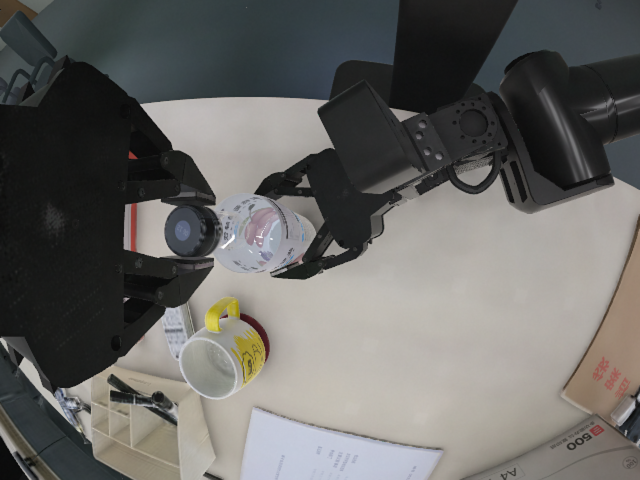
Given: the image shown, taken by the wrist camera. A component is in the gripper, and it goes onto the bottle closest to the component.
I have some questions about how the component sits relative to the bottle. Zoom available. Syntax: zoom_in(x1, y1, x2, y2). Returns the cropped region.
zoom_in(160, 190, 260, 290)
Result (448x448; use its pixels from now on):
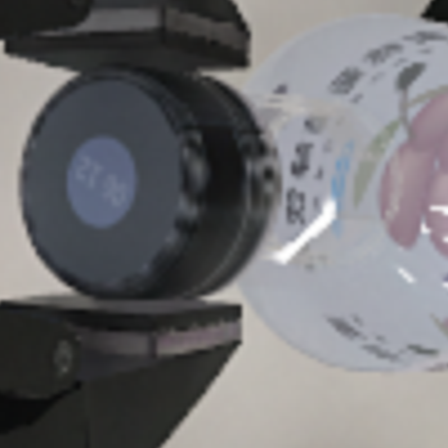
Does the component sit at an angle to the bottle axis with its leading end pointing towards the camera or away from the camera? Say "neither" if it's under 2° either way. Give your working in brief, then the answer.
If it were straight, the component would be seen about 33° from end-on
It's seen about 33° from end-on
Its tail end leans 33 - 33 = 0°
=> neither
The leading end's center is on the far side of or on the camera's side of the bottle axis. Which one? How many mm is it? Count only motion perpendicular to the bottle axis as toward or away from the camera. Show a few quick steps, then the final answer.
Leading end at x=186, y=186, bottle at x=263, y=175
Gap along the axis ≈ 14.1 mm
Pushed straight on, it lands at x=236, y=191
Its miss has a component of 24.7 px away from the camera
Scale that way ≈ 5.66 px/mm
Offset = 24.7 / 5.66 = 4.4 mm
=> 4.4 mm to the far side
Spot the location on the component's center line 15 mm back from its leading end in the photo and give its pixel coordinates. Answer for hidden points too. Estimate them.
x=125, y=182
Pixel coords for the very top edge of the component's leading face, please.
x=200, y=72
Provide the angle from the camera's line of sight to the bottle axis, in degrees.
30
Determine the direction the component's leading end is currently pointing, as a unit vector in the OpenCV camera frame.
[0.16, 0.01, 0.99]
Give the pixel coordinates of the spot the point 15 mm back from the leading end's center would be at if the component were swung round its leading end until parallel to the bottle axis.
x=125, y=179
